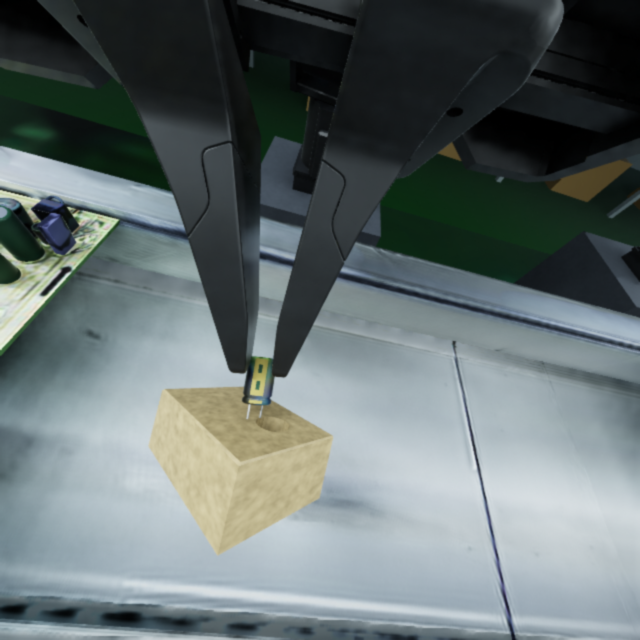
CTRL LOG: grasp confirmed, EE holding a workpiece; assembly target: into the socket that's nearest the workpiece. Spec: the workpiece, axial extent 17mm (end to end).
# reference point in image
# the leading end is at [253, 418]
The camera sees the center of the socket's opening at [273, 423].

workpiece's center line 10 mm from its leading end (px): [259, 382]
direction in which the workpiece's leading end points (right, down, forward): [-0.11, 0.97, -0.22]
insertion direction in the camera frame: [-0.23, 0.97, -0.03]

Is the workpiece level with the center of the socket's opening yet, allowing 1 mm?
yes
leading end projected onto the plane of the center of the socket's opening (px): [253, 420]
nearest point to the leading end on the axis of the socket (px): [273, 422]
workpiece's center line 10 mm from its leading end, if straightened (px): [262, 384]

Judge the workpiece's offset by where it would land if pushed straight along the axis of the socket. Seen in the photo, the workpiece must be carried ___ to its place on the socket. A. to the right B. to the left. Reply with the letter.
A

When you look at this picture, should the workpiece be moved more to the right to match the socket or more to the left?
right

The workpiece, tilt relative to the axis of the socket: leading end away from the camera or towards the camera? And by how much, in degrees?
12° towards

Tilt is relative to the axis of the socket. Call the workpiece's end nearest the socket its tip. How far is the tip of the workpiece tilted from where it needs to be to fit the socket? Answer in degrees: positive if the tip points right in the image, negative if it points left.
+5°

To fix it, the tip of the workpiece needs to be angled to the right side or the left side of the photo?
It needs to be angled to the left side.
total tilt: 13°
